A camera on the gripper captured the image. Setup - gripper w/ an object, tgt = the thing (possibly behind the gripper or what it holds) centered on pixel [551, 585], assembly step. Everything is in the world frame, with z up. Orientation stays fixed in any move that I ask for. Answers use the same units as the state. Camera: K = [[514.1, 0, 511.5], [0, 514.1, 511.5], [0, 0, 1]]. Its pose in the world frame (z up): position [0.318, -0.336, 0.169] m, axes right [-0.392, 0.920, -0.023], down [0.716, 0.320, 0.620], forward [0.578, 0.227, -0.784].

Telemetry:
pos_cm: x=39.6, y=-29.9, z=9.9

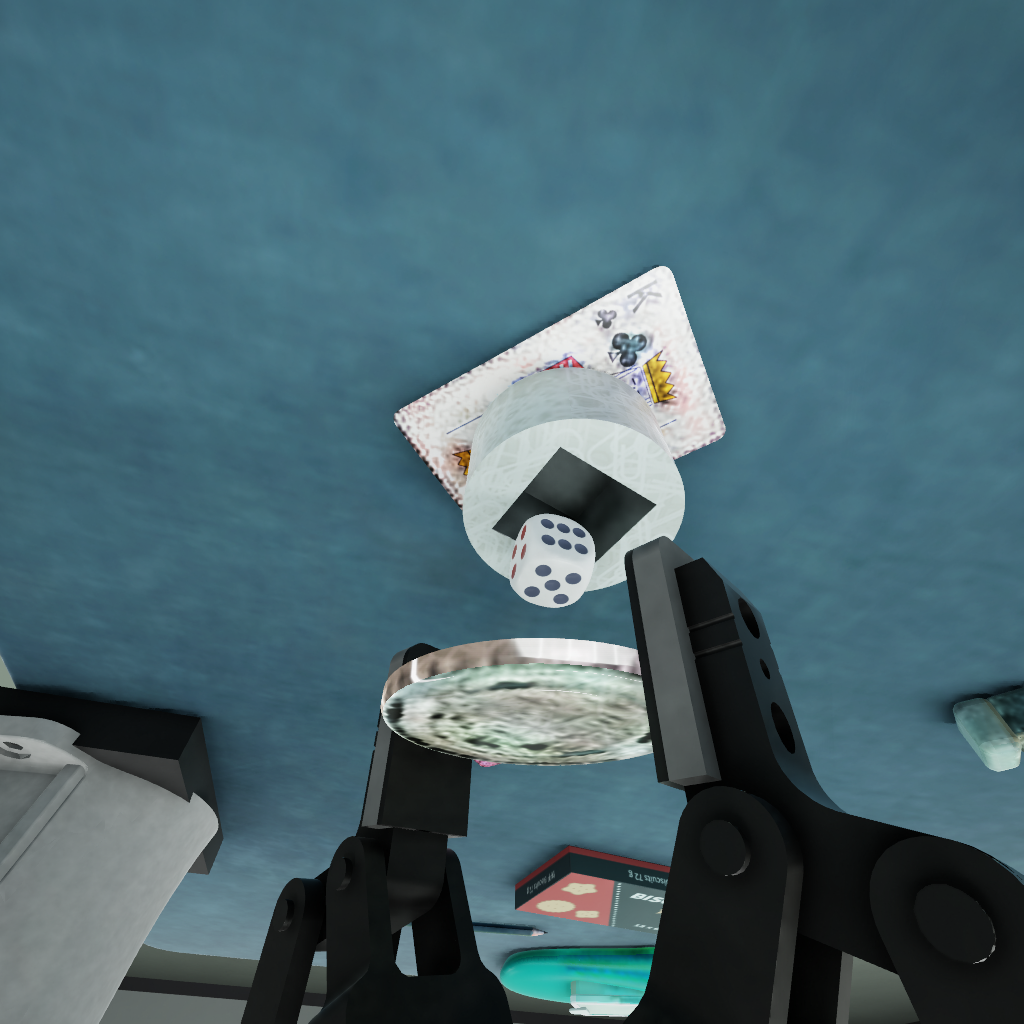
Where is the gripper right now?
x=39.6, y=-29.9, z=9.9
